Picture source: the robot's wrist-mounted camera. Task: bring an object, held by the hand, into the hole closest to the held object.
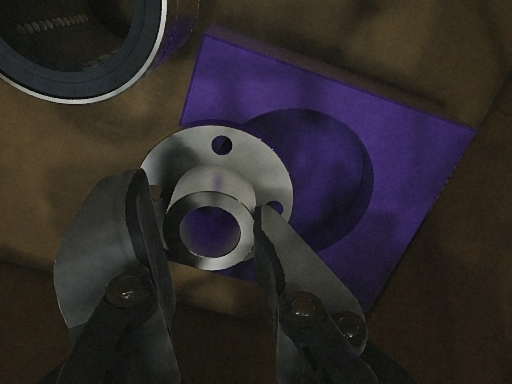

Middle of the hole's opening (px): [290, 189]
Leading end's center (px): [215, 193]
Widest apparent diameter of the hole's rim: 166 px
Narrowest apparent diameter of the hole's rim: 147 px
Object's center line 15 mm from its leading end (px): [212, 214]
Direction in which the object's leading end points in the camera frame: [-0.02, -0.45, 0.89]
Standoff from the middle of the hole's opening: 1 mm
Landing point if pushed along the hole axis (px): [216, 191]
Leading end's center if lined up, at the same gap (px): [291, 190]
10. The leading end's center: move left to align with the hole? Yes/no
No
